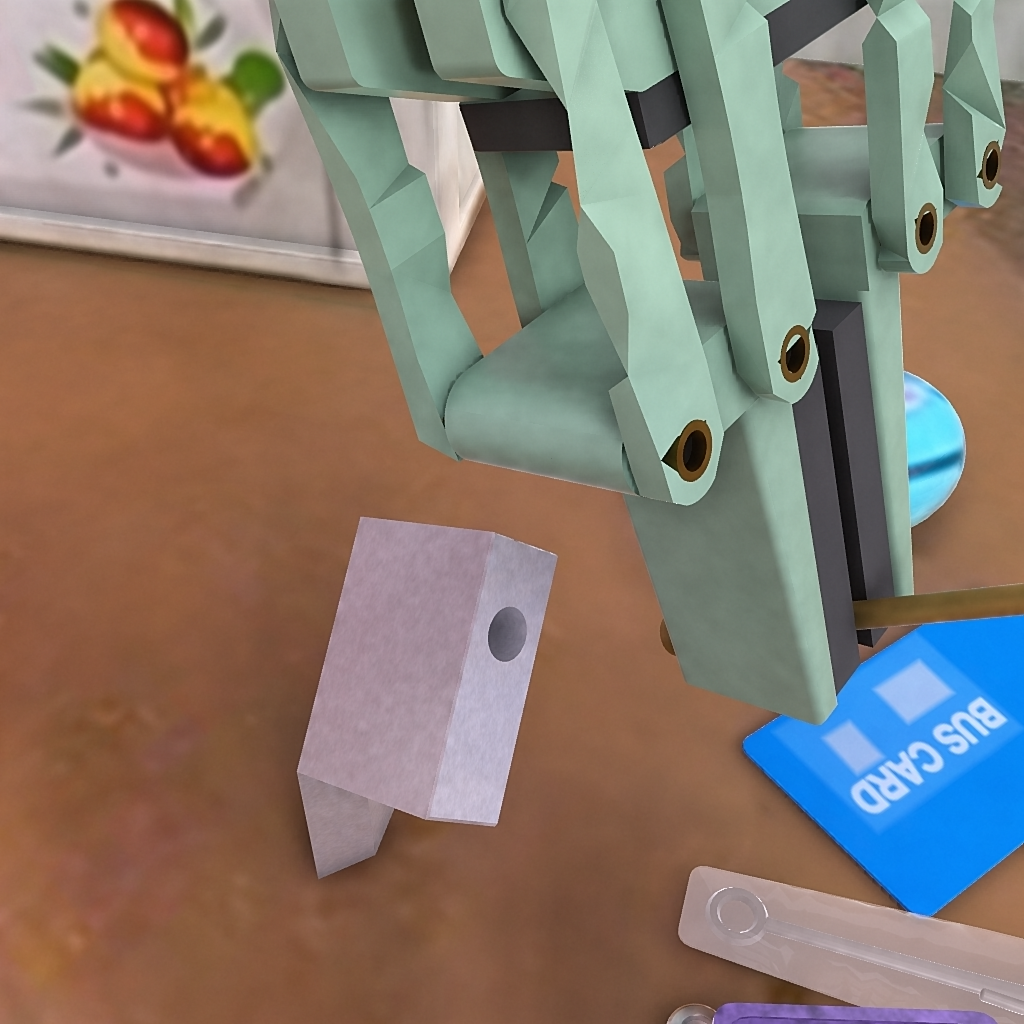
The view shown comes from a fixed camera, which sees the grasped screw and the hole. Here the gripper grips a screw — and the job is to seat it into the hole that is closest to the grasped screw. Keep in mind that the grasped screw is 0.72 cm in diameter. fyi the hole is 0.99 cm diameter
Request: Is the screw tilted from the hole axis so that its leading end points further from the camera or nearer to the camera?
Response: Further
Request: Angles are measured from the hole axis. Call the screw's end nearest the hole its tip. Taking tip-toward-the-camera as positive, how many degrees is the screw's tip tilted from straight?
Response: -12 degrees
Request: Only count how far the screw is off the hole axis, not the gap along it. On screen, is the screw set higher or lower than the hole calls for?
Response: higher
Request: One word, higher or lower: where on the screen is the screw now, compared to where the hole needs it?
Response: higher
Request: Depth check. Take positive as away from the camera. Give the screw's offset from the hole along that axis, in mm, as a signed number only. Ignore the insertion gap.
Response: +1
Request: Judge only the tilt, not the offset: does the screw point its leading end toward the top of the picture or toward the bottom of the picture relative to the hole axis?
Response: Down
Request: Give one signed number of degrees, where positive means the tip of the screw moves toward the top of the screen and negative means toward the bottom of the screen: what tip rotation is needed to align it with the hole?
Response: 11
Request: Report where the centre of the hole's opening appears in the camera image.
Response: (507, 634)
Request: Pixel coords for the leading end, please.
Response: (676, 633)
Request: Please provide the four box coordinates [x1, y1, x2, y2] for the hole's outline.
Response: [488, 606, 526, 661]
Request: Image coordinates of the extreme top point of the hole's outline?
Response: (512, 606)
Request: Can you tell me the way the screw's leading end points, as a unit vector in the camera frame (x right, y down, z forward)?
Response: [-0.59, 0.15, 0.79]
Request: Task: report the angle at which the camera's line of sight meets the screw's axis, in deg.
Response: 44
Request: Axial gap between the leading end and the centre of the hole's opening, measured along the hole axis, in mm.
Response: 35 mm
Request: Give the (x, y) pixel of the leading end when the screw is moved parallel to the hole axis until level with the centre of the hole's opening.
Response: (517, 605)
